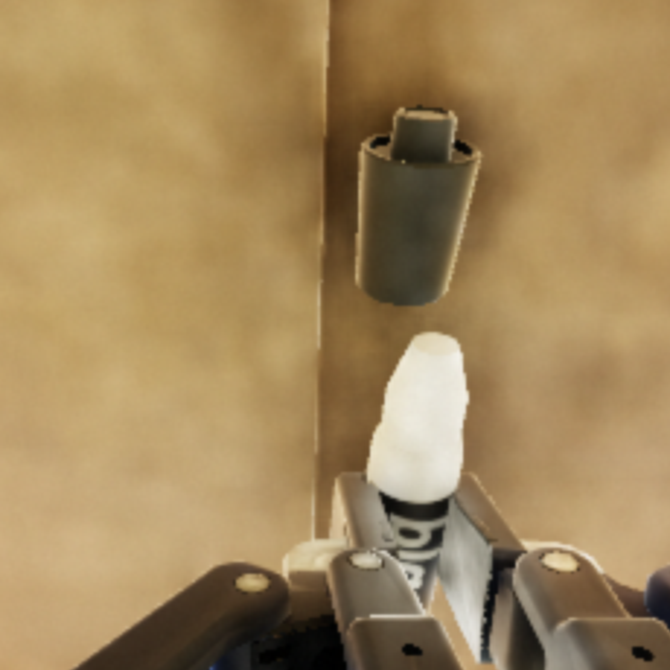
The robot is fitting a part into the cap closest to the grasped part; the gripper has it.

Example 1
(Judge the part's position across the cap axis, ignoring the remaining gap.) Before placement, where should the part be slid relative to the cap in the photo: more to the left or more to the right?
It should be slid more to the left.
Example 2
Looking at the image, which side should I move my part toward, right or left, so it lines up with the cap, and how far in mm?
Left, 7 mm
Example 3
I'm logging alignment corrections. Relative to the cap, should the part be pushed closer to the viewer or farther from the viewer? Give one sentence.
It should be pushed farther from the viewer.
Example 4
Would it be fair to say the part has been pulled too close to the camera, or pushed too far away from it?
pulled
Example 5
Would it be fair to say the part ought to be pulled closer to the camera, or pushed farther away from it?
pushed
